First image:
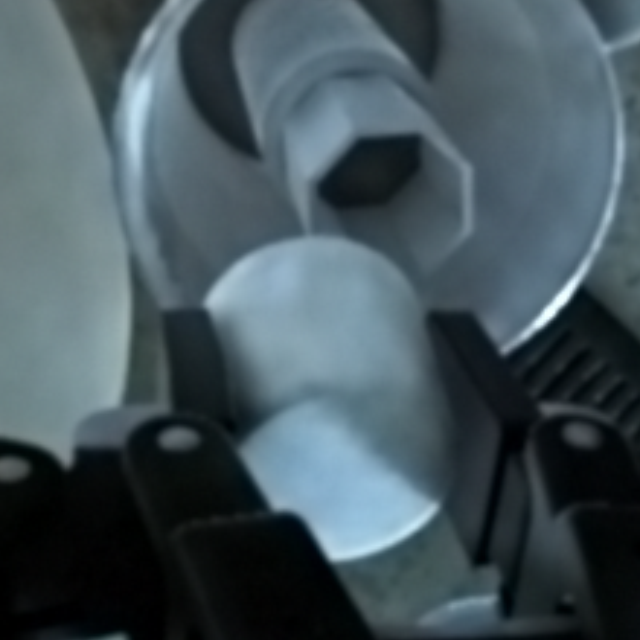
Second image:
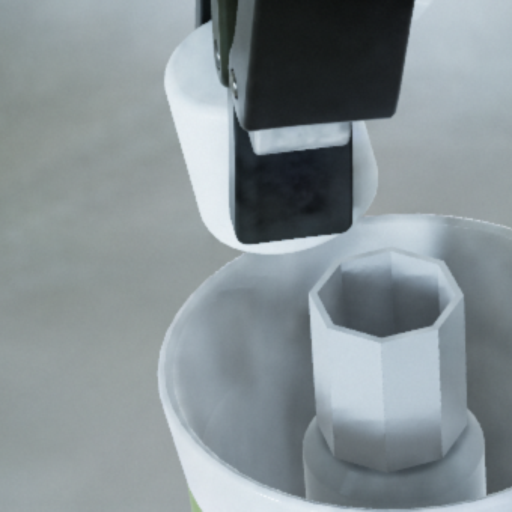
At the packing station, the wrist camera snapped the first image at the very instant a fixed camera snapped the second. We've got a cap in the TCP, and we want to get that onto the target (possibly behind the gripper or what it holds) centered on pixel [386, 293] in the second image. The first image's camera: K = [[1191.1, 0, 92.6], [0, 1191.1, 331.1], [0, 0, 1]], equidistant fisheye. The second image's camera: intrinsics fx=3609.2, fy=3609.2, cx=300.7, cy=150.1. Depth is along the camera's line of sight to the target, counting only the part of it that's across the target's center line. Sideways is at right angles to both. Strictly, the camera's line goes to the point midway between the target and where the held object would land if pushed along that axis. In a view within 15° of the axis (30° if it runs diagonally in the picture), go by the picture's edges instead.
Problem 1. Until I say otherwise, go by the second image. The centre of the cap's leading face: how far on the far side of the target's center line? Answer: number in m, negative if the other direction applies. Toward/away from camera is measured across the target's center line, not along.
0.0120
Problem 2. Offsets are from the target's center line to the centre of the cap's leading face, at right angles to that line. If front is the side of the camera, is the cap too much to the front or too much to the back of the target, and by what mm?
Too much to the back, 12.0 mm.
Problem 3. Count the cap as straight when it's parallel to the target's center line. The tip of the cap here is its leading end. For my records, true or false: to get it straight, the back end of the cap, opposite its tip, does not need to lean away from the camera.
False
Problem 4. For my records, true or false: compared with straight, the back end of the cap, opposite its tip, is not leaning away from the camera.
True
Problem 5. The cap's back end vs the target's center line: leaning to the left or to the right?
Left
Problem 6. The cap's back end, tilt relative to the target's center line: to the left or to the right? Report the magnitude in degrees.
9° left
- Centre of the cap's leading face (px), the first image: (307, 327)
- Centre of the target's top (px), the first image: (391, 205)
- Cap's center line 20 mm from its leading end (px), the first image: (325, 410)
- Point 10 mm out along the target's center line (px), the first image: (404, 228)
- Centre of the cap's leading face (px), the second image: (291, 198)
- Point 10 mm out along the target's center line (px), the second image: (384, 251)
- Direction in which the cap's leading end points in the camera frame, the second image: [0.21, 0.76, 0.61]
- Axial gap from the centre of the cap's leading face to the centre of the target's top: 0.0146 m
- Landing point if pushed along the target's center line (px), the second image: (295, 259)
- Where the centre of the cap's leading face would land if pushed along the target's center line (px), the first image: (296, 288)
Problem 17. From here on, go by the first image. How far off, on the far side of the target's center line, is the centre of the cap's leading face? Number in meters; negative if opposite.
0.0070
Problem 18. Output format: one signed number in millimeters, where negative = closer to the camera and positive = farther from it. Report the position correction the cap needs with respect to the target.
-7.0
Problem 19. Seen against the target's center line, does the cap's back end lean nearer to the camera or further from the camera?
Further
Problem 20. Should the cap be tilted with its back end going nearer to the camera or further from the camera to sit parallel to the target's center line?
Nearer
